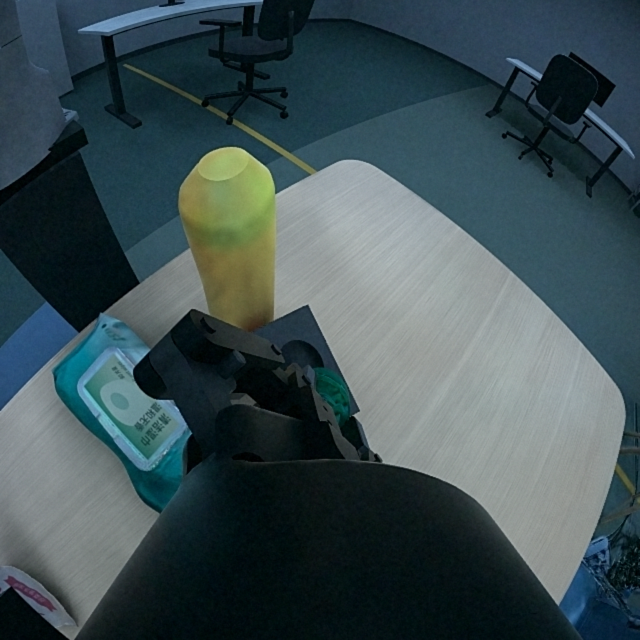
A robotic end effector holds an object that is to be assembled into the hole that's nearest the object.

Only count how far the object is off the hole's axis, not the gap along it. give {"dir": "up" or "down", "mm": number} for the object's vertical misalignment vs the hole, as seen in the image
{"dir": "down", "mm": 12.6}
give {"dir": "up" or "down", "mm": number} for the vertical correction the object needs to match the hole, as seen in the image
{"dir": "up", "mm": 12.6}
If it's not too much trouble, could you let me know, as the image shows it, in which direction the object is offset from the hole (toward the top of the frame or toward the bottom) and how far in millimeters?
Toward the bottom of the frame, 12.6 mm
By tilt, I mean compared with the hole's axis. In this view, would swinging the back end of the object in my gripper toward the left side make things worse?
Yes
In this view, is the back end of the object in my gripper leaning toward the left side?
Yes
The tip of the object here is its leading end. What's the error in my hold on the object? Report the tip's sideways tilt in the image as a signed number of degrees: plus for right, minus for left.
10°
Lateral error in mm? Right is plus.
11.4 mm
